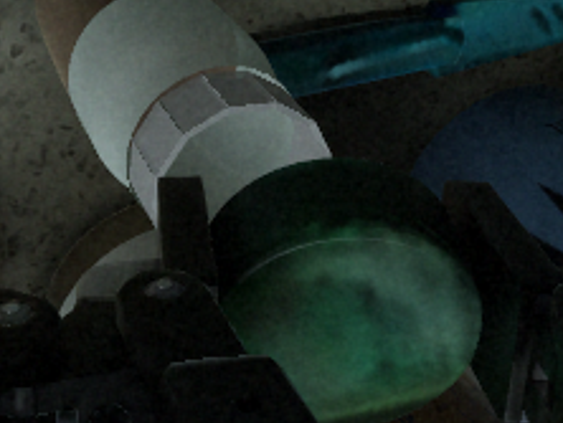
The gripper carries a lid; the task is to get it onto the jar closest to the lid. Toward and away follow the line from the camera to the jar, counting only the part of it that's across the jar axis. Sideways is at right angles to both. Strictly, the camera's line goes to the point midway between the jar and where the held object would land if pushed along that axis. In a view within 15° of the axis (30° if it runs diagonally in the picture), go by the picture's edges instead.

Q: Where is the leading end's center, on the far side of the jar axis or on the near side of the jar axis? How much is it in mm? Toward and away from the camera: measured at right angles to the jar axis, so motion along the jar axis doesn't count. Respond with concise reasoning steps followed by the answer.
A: Leading end at (325, 261), jar at (243, 189)
Gap along the axis ≈ 27.6 mm
Pushed straight on, it lands at (258, 175)
Its miss has a component of 2.2 px to the near side
Scale that way ≈ 4.23 px/mm
Offset = 2.2 / 4.23 = 0.5 mm
Final answer: Near side, 0.5 mm

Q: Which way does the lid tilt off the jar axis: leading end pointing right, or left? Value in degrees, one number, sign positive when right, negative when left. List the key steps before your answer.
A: Leading end at (325, 261)
10 mm back along its center line: (335, 304)
If it were straight, that would be at (355, 298)
The difference has a component of 19.5 px left
At about 6.55 px/mm, that's 19.5 / 6.55 = 3.0 mm
Its back end leans asin(3.0 / 10) = 17° that way, so its leading end points right
Final answer: 17

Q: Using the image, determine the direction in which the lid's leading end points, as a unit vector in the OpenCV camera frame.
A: [0.02, -0.52, 0.85]

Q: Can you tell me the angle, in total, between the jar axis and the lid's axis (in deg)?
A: 18°
